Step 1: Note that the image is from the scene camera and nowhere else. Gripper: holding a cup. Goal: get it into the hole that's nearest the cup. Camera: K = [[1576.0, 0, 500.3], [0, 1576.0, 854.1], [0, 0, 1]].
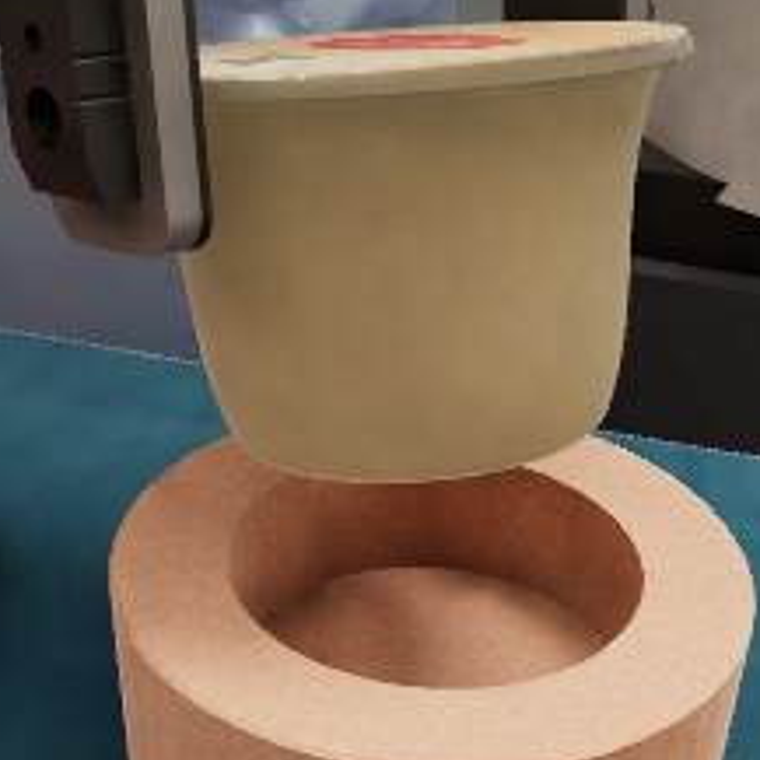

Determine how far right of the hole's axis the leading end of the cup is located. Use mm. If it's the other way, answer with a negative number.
-3.4
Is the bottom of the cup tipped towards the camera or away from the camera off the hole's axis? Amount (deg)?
towards, 13.7°
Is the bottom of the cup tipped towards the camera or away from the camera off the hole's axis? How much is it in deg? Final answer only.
towards, 13.7°
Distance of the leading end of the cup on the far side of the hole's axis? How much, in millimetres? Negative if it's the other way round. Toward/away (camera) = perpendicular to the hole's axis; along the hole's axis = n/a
4.9
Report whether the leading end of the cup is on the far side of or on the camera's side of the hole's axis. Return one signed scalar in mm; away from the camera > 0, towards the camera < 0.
4.9
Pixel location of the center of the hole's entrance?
x=437, y=559
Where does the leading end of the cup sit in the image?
x=421, y=428
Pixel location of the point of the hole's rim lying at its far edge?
x=441, y=451
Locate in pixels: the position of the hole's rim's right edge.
x=644, y=572
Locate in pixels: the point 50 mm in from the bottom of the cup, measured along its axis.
x=390, y=45
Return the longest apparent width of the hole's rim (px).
419 px
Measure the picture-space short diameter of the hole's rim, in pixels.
236 px
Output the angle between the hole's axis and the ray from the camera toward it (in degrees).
56.3°
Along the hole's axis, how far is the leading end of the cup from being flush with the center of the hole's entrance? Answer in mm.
19.0 mm
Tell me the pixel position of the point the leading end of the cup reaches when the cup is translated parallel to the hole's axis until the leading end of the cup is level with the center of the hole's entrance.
x=416, y=539
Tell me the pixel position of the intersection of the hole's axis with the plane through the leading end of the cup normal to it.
x=443, y=447
